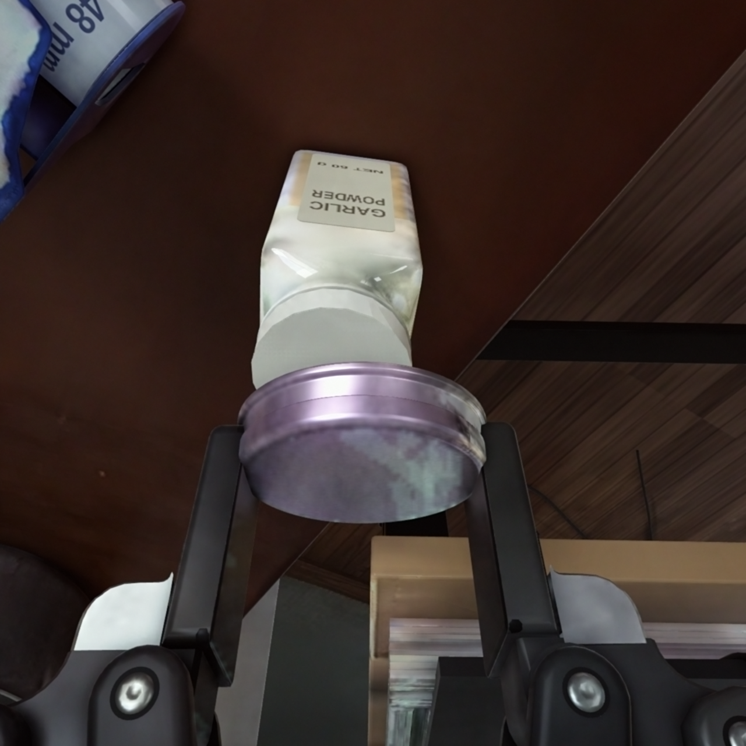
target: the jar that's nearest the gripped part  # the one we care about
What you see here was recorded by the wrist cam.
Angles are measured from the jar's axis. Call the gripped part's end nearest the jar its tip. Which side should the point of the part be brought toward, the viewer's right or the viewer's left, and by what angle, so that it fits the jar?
The viewer's right, 2°
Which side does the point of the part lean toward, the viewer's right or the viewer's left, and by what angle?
The viewer's left, 2°
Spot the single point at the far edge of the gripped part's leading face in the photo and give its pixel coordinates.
[355, 478]
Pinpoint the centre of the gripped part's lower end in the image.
[362, 428]
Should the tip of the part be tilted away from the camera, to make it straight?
Yes
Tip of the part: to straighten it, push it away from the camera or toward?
Away
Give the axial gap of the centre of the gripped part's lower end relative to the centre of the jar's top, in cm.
3.3 cm
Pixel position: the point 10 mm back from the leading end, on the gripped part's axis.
[362, 478]
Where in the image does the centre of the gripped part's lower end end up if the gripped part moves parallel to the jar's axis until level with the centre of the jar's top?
[364, 328]
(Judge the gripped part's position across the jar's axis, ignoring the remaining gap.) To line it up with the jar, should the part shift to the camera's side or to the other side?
the other side
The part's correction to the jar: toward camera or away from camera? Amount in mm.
Away from camera, 14 mm.
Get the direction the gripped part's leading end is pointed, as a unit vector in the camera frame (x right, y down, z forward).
[-0.01, -0.83, 0.56]
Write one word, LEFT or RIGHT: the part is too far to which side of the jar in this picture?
RIGHT
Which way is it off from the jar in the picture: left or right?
Right
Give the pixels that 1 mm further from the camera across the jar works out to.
3.3
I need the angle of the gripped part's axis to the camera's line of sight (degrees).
61°
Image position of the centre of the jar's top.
[332, 376]
